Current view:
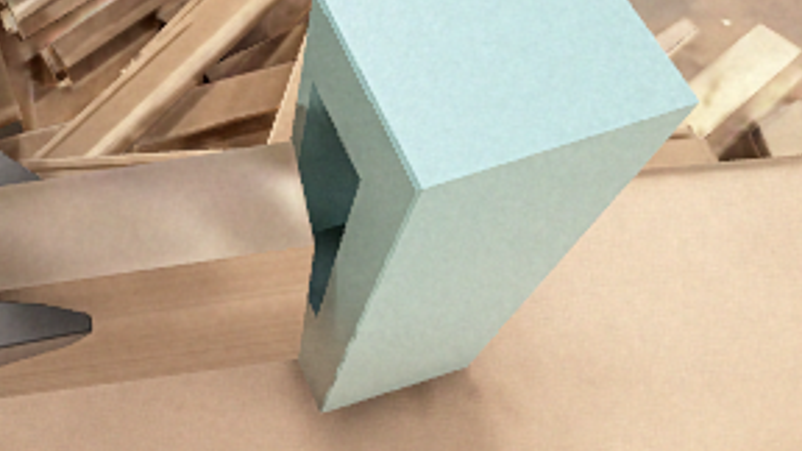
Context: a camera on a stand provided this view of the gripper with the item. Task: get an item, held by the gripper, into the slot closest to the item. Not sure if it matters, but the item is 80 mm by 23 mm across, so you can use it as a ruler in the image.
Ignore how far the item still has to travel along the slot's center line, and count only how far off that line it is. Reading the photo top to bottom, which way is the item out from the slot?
Toward the bottom
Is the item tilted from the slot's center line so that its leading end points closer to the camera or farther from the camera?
closer
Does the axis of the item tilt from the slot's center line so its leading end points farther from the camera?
no
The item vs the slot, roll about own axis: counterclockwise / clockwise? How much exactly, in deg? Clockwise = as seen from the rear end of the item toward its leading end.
clockwise, 1°
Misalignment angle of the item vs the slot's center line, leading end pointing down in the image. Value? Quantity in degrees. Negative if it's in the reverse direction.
9
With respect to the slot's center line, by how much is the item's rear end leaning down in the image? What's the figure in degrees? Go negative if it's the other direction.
-9
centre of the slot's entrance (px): (315, 216)
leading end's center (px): (295, 265)
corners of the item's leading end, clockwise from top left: (292, 140), (314, 245), (298, 358), (282, 278)
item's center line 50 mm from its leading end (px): (86, 295)
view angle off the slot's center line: 76°
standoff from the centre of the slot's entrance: 8.0 mm
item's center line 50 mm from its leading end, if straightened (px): (91, 329)
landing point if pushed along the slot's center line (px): (327, 255)
